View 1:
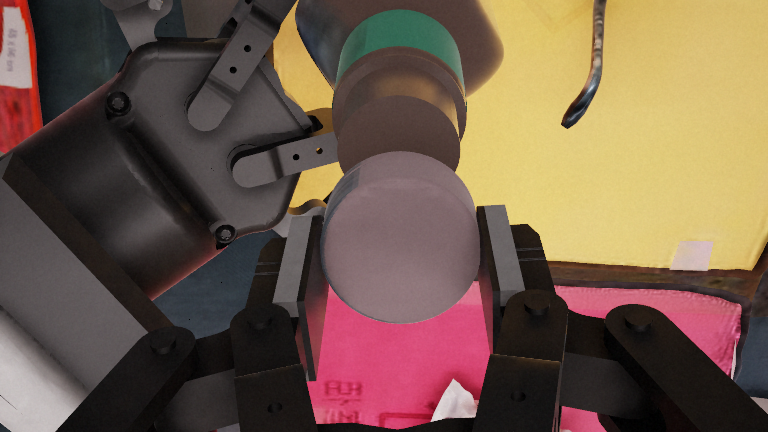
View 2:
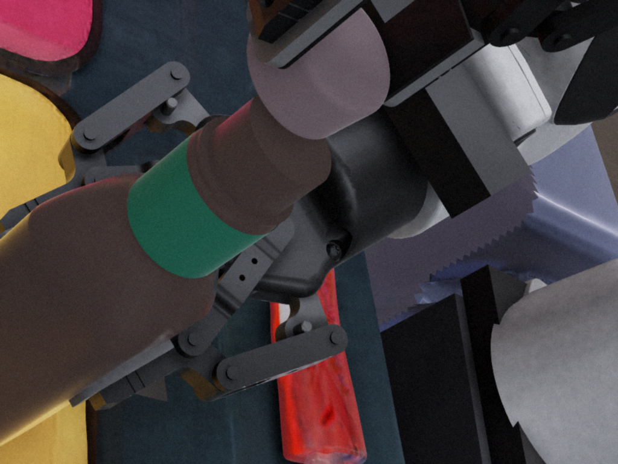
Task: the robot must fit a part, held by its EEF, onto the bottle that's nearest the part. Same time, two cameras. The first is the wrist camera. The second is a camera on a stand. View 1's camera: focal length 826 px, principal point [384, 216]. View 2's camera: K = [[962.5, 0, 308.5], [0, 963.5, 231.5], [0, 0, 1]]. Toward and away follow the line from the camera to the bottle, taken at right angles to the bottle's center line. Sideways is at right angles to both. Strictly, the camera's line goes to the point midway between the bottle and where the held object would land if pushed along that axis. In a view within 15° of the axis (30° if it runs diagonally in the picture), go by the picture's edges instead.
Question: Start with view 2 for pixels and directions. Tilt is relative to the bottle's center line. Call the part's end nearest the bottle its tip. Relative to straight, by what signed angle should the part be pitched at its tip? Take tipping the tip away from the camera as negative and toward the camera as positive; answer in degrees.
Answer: +6°
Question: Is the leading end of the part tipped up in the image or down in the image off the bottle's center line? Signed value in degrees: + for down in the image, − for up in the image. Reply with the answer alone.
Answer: -8
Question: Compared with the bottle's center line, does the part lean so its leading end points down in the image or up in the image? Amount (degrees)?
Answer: 8° up
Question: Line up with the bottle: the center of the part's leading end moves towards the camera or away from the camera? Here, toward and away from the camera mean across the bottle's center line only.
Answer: towards
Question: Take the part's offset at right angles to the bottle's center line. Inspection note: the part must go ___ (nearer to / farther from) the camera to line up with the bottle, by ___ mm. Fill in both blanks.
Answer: Nearer to, 10.9 mm
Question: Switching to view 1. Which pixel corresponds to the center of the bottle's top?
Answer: [398, 152]
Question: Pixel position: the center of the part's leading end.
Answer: [400, 223]
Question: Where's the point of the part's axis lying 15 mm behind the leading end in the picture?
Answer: [400, 246]
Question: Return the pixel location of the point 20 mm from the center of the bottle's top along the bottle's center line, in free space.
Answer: [398, 191]
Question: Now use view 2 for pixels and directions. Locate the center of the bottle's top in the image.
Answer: [292, 137]
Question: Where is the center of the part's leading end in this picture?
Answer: [296, 76]
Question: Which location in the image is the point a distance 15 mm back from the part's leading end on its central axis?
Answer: [333, 55]
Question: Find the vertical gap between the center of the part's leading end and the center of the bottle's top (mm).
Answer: 6.9
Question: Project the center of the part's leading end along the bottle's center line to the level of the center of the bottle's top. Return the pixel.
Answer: [281, 88]
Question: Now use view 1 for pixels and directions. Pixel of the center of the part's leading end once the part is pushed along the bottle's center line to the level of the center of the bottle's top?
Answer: [400, 209]
